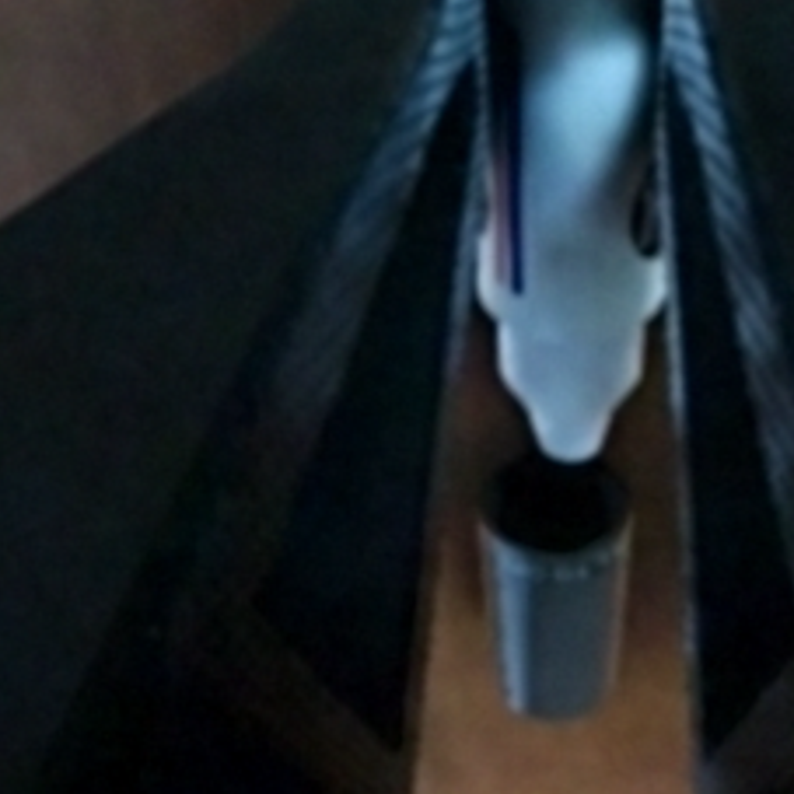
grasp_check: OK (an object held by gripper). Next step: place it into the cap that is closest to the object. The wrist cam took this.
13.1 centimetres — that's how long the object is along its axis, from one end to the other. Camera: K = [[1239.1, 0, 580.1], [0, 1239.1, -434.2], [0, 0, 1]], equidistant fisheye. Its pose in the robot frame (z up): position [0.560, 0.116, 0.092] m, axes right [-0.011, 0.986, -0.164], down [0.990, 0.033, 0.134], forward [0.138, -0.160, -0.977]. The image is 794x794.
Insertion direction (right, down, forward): [-0.01, 0.99, 0.14]
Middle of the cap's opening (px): (554, 500)
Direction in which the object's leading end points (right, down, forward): [-0.01, 0.99, 0.13]
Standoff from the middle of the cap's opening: 4 mm
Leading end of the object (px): (570, 480)
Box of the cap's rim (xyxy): [488, 454, 622, 549]
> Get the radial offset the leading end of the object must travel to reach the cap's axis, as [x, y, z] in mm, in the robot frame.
[0.0, -1.6, -0.2]
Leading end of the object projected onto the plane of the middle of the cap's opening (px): (570, 503)
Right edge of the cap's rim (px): (622, 500)
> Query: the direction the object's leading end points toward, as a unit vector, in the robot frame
[1.00, 0.00, 0.01]
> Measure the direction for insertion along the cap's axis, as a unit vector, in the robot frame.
[1.00, 0.00, 0.00]
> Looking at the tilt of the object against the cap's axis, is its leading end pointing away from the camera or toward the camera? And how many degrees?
Toward, 1°
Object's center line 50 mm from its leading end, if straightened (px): (574, 76)
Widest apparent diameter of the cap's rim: 134 px
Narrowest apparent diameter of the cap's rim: 94 px
